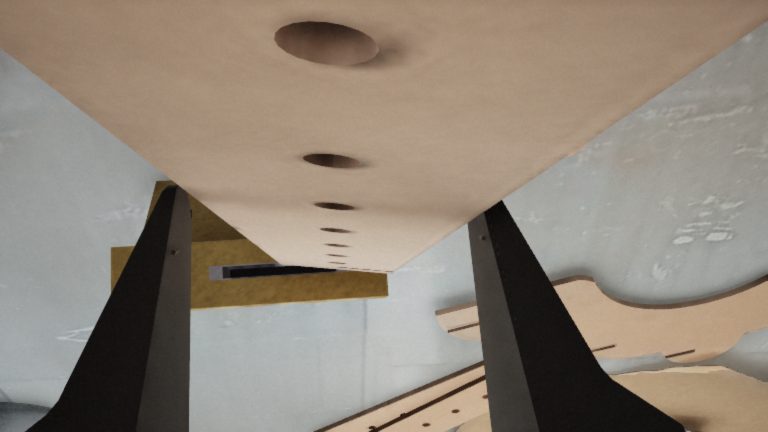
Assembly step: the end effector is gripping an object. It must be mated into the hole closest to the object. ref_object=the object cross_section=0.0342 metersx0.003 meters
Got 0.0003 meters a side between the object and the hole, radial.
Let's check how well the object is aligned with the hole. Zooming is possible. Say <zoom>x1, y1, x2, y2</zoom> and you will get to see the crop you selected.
<zoom>190, 30, 530, 370</zoom>
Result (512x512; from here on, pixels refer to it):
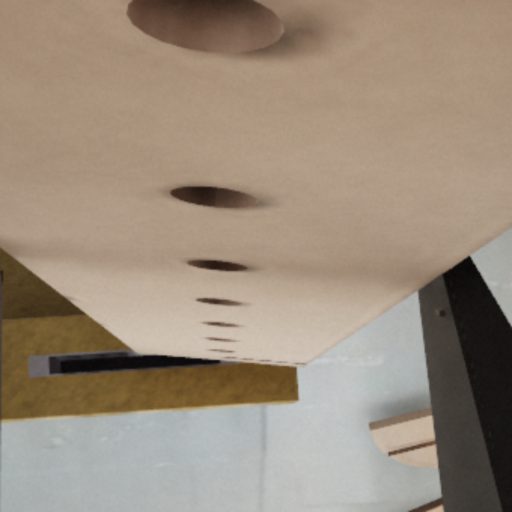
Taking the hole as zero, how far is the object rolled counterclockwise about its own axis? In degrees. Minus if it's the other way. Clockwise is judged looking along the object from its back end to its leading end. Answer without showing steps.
-9
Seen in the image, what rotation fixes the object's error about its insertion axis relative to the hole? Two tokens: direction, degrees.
anticlockwise 9
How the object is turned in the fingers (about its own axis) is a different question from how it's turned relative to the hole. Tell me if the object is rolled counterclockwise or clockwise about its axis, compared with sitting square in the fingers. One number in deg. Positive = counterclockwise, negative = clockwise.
-8
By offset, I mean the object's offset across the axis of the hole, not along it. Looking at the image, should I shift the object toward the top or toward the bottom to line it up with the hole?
Shift it toward the bottom of the image.
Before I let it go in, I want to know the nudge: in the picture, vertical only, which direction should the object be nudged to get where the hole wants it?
Down
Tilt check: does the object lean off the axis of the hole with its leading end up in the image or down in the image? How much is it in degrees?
0°
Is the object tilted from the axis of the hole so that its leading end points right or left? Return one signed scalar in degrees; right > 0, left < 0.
-1
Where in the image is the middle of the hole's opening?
(134, 360)
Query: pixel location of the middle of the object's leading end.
(221, 352)
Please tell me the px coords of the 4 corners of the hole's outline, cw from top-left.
(48, 356), (219, 345), (220, 363), (49, 374)
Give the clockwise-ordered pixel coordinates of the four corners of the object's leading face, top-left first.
(138, 338), (304, 352), (303, 367), (137, 352)
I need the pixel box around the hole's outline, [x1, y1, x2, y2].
[48, 345, 220, 374]
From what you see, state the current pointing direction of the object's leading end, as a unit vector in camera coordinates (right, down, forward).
[-0.07, 0.14, 0.99]
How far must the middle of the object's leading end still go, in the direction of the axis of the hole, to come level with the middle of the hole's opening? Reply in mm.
Hard to tell when looking along the axis: about 0 to 14 mm. A look from the side would help.
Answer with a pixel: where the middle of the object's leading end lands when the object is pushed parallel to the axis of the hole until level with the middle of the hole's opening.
(221, 353)
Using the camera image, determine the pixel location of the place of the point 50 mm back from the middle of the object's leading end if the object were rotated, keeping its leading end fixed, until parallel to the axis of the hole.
(212, 328)
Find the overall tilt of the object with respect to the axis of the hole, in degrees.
1°
